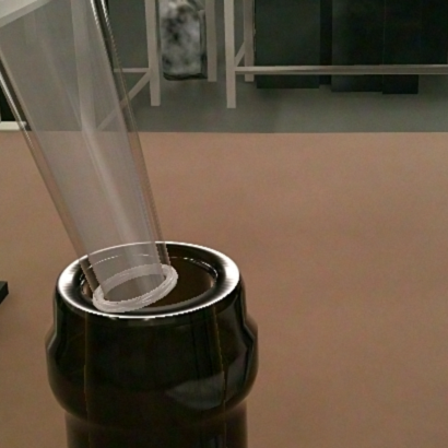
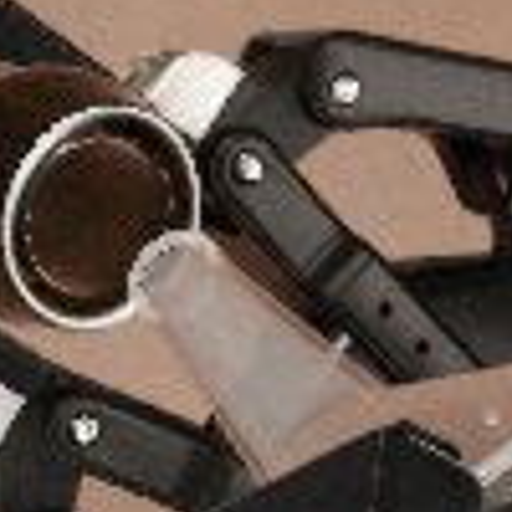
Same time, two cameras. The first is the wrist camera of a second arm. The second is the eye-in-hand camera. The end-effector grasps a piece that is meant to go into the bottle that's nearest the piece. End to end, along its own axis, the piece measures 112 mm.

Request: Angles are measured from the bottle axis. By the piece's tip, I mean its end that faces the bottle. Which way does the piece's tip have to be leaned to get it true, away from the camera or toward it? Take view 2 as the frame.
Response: Toward
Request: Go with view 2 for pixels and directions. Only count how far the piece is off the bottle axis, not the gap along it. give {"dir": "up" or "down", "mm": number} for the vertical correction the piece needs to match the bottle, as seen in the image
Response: {"dir": "up", "mm": 3}
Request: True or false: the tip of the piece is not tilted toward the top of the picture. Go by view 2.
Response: False
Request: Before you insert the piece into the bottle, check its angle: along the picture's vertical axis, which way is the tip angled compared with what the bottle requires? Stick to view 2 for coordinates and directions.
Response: Up
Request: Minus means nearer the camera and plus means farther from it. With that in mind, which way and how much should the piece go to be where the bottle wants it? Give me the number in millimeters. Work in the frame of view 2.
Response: -11 mm
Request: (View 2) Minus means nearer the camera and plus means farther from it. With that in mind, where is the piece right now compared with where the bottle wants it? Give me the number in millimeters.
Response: +11 mm
